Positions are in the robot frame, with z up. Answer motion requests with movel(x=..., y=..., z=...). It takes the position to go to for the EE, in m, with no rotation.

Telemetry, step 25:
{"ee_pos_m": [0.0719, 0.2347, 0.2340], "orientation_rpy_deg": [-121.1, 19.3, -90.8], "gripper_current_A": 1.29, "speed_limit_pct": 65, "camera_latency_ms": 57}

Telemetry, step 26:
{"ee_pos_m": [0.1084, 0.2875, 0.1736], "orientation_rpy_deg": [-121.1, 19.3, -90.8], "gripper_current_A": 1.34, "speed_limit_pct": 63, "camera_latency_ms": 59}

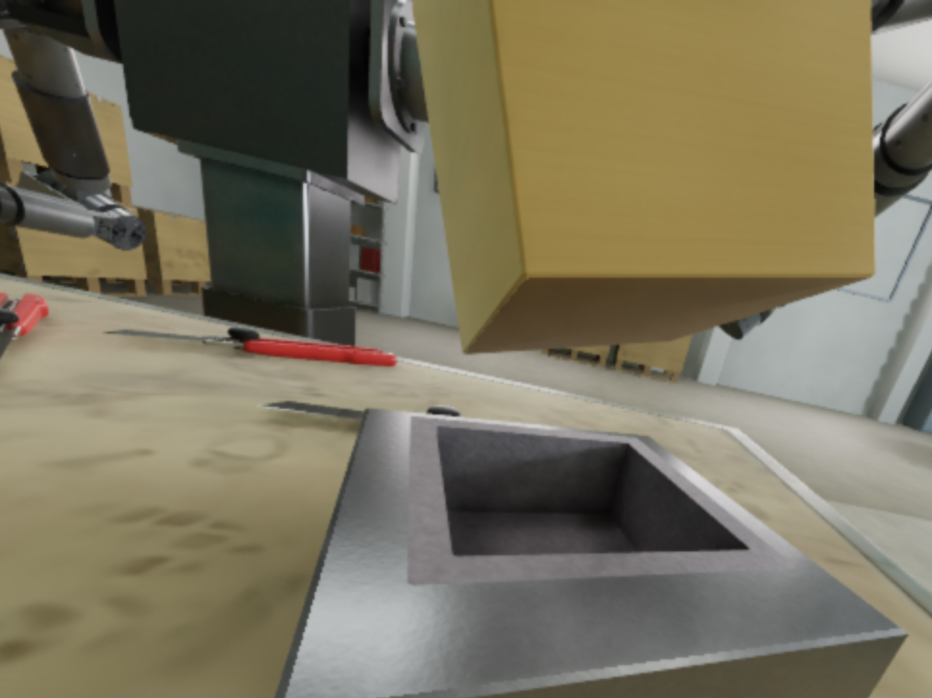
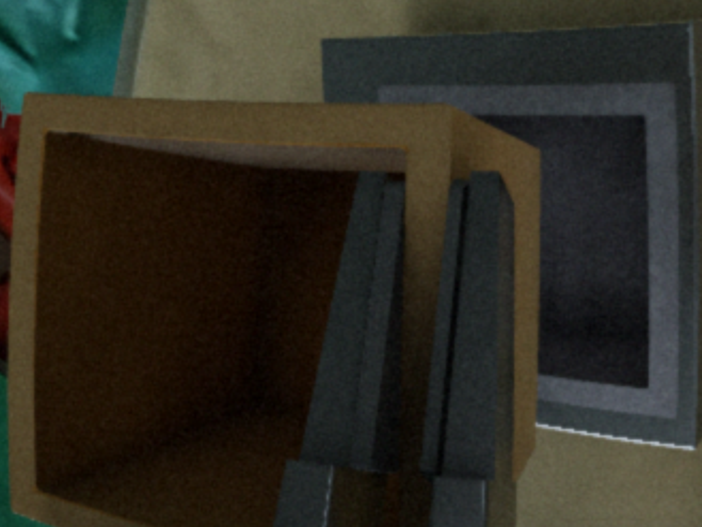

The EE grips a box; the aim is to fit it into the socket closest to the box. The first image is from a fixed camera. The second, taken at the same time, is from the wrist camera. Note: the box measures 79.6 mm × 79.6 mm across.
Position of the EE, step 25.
[0.0719, 0.2347, 0.2340]
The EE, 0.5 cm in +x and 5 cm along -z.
movel(x=0.1134, y=0.2875, z=0.1236)
